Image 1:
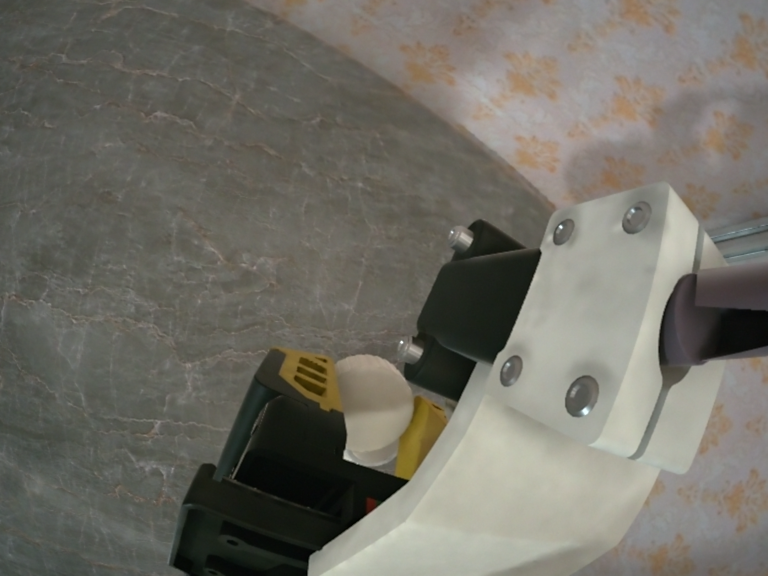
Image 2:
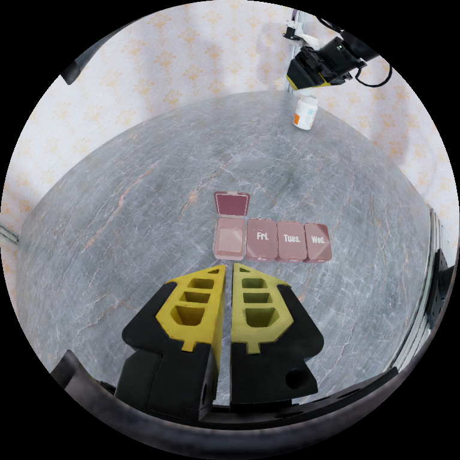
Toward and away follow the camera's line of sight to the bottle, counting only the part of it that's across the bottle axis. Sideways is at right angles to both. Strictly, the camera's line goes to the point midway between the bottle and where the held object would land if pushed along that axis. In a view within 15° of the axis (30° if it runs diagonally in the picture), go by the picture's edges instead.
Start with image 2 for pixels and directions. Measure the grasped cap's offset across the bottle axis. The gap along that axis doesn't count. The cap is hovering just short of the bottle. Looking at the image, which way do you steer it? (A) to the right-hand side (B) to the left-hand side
A
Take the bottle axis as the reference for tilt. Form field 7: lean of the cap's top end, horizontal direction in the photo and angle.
Right, 13°
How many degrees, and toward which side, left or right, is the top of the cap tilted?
13 degrees, right
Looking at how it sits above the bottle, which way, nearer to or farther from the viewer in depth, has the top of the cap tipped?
Toward the viewer
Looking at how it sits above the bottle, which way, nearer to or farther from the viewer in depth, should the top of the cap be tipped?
Away from the viewer
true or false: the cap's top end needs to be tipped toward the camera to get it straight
false
